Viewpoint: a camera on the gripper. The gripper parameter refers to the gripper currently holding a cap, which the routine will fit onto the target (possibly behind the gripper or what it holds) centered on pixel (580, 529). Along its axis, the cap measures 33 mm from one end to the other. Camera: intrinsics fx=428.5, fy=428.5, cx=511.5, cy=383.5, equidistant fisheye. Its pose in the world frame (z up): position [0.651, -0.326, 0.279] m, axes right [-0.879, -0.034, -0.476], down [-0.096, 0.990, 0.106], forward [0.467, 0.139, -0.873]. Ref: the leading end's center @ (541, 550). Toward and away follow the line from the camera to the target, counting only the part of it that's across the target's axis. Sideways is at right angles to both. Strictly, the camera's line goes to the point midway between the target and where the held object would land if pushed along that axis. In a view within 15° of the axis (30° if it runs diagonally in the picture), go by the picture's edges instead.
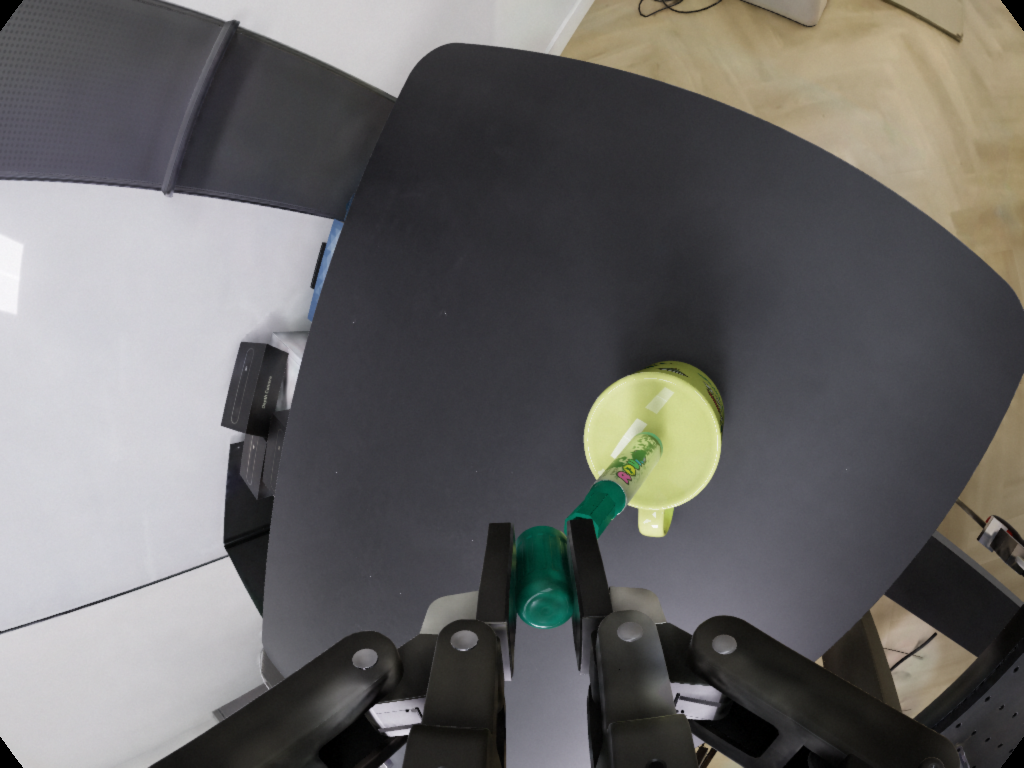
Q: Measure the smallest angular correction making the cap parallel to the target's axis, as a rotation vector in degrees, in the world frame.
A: [-3, 27, 0]
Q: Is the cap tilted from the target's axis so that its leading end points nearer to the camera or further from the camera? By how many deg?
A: further, 18°
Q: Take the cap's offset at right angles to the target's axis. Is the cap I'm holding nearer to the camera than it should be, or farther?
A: It's farther than it should be.
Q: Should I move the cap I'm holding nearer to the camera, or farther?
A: I should move it nearer.
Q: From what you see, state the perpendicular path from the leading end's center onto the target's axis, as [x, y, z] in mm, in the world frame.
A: [-6.0, -0.3, 0.0]
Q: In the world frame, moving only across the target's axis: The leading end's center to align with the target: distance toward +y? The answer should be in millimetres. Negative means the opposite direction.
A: 0
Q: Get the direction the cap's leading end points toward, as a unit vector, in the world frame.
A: [0.45, 0.06, -0.89]
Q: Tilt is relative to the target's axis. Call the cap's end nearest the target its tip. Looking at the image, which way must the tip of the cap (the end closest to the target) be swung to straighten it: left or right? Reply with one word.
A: right
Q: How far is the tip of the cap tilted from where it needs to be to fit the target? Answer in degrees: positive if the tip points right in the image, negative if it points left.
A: -20°
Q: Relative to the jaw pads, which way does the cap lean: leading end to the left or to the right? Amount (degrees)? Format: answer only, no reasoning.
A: left, 1°
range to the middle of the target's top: 14.8 cm
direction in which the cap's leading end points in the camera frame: [0.03, -0.08, 1.00]
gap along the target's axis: 19 mm
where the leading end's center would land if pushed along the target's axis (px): (564, 526)
